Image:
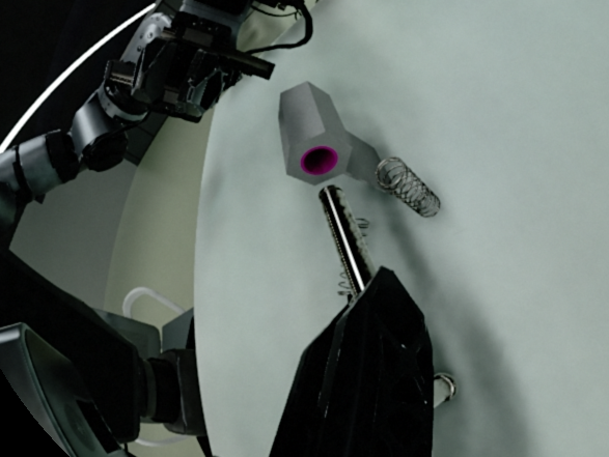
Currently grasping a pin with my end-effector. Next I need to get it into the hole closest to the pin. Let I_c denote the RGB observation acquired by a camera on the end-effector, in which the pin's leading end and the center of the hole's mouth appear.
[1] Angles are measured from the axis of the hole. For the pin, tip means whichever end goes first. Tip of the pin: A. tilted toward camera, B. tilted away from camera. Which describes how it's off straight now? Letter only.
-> B
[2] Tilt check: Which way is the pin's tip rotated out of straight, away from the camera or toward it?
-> The tip is rotated 2° away from the camera.
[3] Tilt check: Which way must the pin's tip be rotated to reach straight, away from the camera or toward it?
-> The tip must be rotated 2° toward the camera.
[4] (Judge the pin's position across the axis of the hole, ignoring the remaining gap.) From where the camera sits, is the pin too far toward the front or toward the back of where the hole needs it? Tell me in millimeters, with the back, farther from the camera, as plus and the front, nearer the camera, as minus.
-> +8.0 mm
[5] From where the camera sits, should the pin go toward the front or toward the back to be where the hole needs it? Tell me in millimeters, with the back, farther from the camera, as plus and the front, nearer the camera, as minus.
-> -8.0 mm
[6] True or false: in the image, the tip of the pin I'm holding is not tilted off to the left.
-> False
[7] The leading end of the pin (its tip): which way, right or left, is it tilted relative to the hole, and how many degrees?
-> Left, 2°
